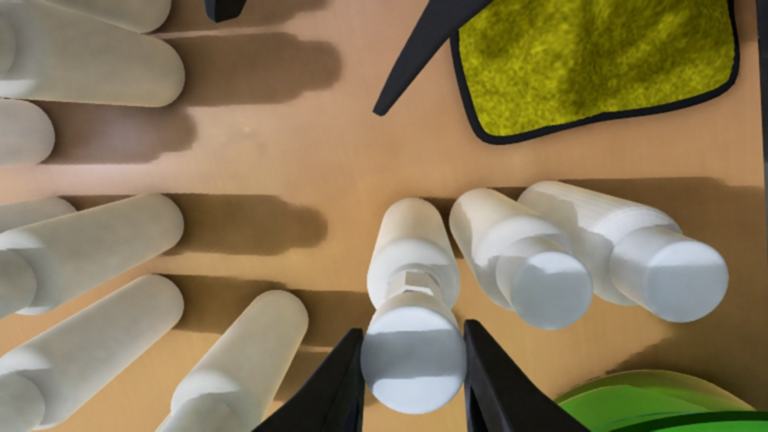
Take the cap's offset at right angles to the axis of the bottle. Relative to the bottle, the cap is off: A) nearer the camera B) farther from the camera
A

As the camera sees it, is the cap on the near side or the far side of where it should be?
the near side

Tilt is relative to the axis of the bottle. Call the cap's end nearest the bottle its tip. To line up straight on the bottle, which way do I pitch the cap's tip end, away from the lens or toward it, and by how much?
Toward the lens, 13.1°

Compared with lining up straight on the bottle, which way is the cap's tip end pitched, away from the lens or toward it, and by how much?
Away from the lens, 13.1°
